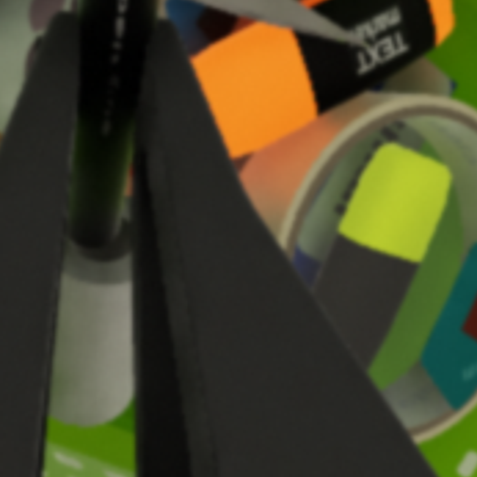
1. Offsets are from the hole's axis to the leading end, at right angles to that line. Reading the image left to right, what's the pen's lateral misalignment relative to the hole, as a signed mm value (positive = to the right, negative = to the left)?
-2.0 mm

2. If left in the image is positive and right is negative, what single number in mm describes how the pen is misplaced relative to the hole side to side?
+2.0 mm

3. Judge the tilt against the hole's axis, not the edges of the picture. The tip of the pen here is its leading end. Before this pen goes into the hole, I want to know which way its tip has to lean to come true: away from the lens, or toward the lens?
Toward the lens

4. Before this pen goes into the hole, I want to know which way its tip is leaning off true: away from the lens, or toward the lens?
Away from the lens
